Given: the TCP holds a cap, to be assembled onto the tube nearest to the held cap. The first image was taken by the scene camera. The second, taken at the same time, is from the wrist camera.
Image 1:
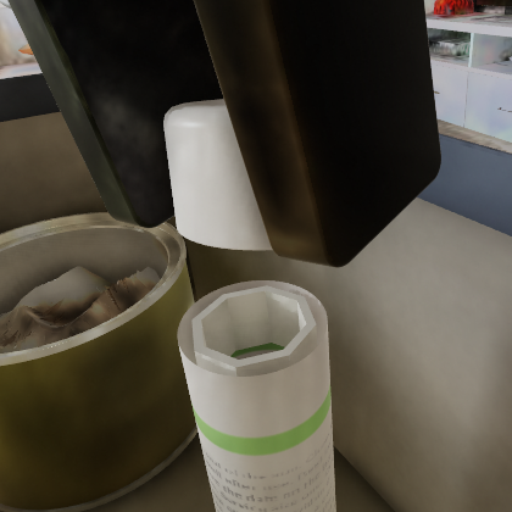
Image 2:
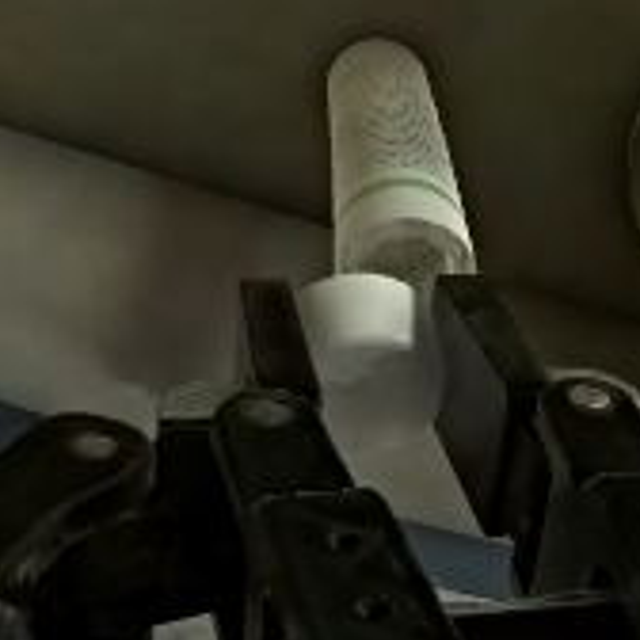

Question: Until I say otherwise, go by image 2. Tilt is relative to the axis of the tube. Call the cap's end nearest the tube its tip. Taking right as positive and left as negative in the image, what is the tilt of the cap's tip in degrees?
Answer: -4°

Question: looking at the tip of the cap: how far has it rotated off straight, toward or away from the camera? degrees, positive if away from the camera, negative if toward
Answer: -10°

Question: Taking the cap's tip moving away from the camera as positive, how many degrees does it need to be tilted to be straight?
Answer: 10°

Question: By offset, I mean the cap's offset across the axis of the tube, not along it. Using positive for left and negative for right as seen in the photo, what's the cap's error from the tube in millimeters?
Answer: +9 mm

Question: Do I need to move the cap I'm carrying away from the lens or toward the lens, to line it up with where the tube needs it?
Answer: I need to move it away from the lens.
